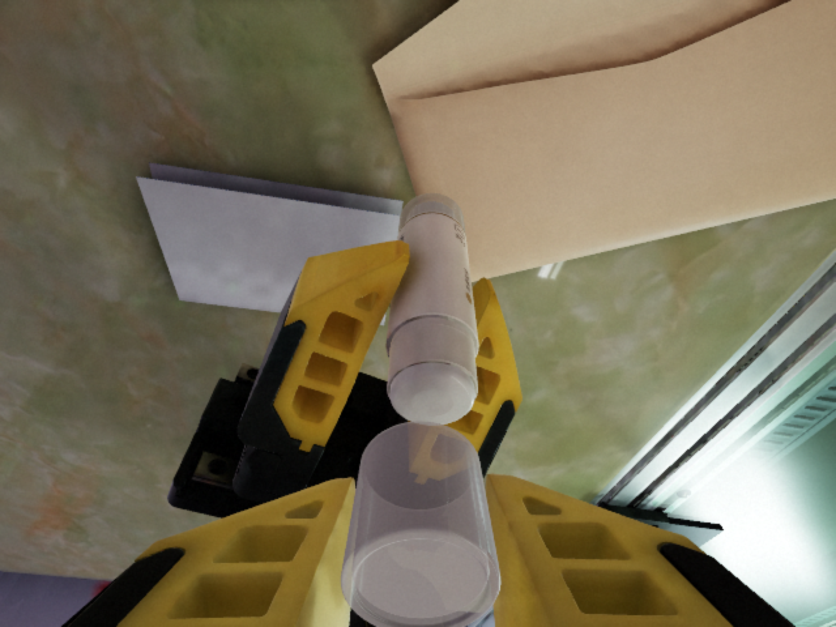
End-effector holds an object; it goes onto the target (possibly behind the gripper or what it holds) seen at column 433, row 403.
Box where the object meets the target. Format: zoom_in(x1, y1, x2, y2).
zoom_in(300, 257, 670, 627)
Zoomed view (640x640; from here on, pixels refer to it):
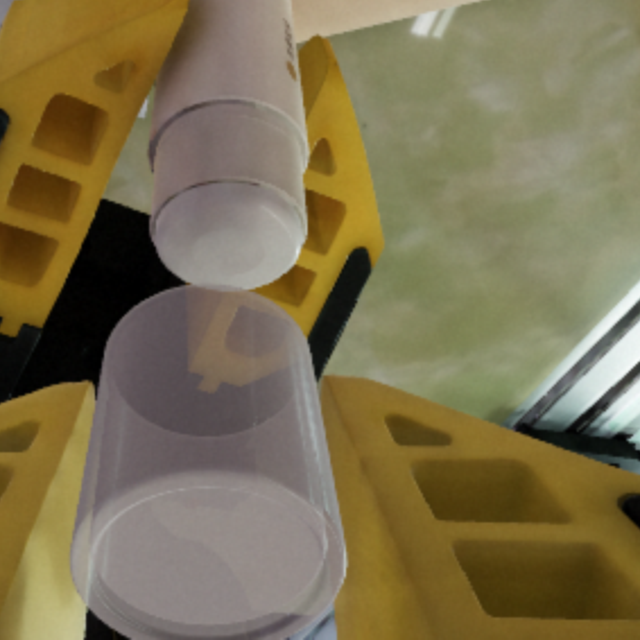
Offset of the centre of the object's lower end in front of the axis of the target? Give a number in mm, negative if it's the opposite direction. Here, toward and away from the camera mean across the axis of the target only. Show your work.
Leading end at (207, 365), target at (229, 252)
Gap along the axis ≈ 16.9 mm
Pushed straight on, it lands at (207, 256)
Its miss has a component of 2.9 px away from the viewer
Scale that way ≈ 4.59 px/mm
Offset = 2.9 / 4.59 = 0.6 mm
Answer: -0.6
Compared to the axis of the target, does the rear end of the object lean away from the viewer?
No
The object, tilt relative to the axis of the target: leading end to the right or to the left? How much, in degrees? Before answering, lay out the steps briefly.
Leading end at (207, 365)
20 mm back along its center line: (207, 511)
If it were straight, that would be at (207, 540)
The difference has a component of 1.2 px to the right
At about 9.85 px/mm, that's 1.2 / 9.85 = 0.1 mm
Its rear end leans asin(0.1 / 20) = 0° that way
Answer: 0°
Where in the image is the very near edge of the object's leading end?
(205, 281)
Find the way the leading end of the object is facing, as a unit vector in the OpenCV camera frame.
[0.00, -0.42, 0.91]
